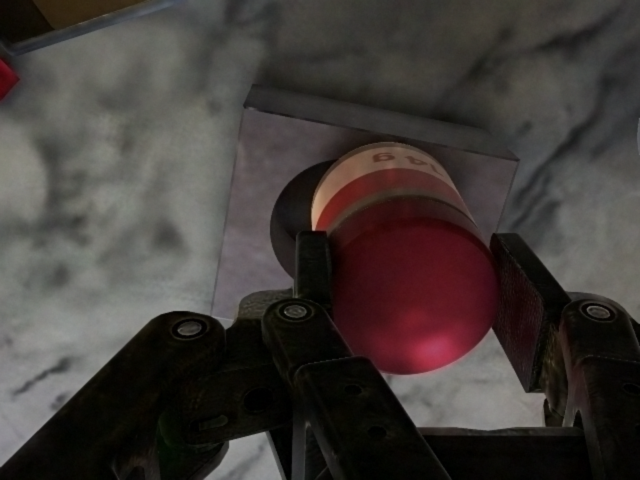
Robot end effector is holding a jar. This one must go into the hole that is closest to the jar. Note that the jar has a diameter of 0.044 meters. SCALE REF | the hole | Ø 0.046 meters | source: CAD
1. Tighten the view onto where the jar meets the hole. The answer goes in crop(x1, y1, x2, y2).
crop(190, 50, 560, 420)
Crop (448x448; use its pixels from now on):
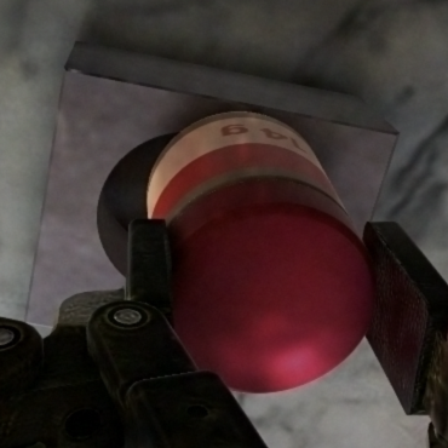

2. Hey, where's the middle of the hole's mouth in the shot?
x=185, y=218

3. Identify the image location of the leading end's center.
x=233, y=191

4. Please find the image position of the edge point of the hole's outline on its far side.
x=204, y=296

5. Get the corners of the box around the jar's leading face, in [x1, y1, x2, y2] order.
[148, 110, 318, 265]

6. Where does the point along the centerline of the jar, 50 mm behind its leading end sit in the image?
x=264, y=298

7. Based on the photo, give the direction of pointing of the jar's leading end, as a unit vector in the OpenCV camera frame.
[-0.04, -0.46, 0.89]

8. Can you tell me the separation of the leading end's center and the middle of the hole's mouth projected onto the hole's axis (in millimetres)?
2.9 mm

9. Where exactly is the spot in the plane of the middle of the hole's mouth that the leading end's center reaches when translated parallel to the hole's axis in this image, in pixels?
x=232, y=187

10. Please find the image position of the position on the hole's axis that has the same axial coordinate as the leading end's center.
x=186, y=222

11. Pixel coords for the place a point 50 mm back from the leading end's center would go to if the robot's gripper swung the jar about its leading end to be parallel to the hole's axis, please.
x=260, y=276

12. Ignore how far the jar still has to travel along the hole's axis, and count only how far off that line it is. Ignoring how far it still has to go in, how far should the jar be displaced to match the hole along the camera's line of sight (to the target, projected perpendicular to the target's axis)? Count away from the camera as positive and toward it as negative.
+5.4 mm

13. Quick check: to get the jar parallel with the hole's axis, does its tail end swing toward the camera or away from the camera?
Toward

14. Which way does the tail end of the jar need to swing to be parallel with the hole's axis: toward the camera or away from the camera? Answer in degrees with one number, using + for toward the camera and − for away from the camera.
6

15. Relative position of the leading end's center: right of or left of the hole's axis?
Right
